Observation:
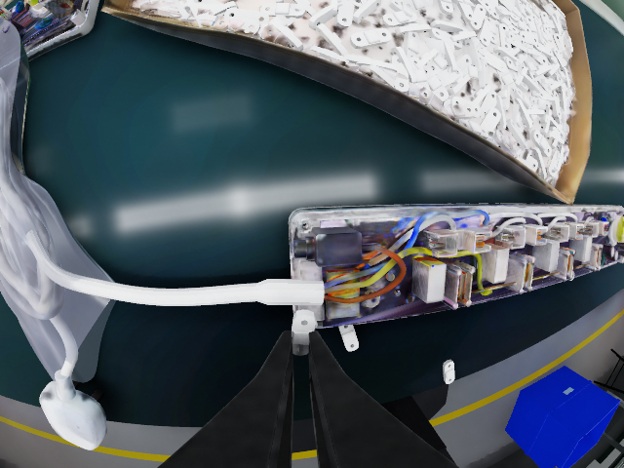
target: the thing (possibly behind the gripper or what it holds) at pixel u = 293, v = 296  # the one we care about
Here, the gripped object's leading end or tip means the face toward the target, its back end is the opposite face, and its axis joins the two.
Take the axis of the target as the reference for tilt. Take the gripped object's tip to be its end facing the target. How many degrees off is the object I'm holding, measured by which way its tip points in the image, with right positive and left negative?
7°

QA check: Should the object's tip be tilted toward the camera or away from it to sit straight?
The tip should be tilted 15° away from the camera.

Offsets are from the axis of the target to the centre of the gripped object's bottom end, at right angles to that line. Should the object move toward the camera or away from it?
toward

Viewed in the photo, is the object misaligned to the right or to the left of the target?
Right

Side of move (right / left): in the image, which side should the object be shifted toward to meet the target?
Left

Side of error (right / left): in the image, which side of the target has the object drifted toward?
Right
